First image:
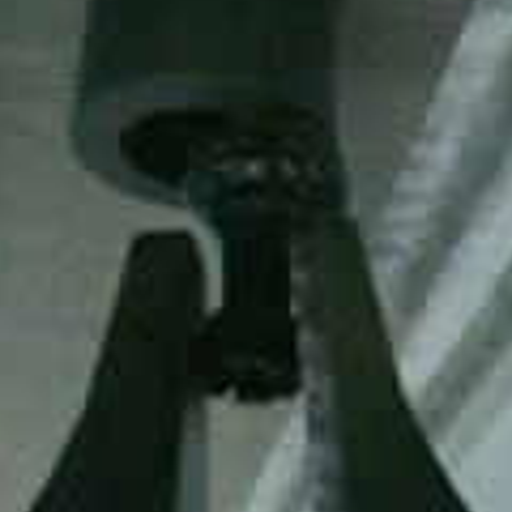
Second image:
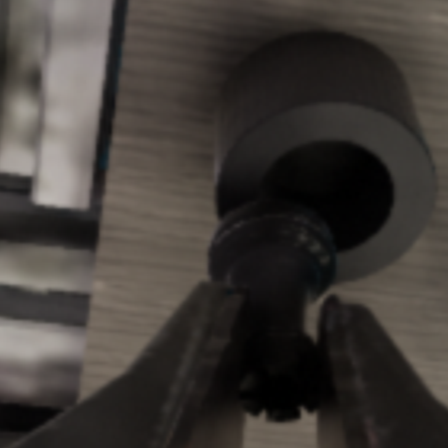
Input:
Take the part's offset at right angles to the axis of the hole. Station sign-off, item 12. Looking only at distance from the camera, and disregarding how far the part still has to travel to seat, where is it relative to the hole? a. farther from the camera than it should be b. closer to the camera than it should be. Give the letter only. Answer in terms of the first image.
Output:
b
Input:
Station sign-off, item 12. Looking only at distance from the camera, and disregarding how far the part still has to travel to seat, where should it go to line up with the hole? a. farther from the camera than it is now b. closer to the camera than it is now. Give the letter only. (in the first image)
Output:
a
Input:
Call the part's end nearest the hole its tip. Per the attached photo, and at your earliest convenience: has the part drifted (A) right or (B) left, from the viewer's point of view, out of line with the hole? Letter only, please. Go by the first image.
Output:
A
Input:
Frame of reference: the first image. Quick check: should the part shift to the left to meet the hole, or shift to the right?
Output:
It should shift to the left.
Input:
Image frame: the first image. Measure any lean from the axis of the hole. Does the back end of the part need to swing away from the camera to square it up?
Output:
Yes
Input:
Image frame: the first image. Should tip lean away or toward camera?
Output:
toward
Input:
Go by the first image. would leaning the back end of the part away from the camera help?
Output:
yes
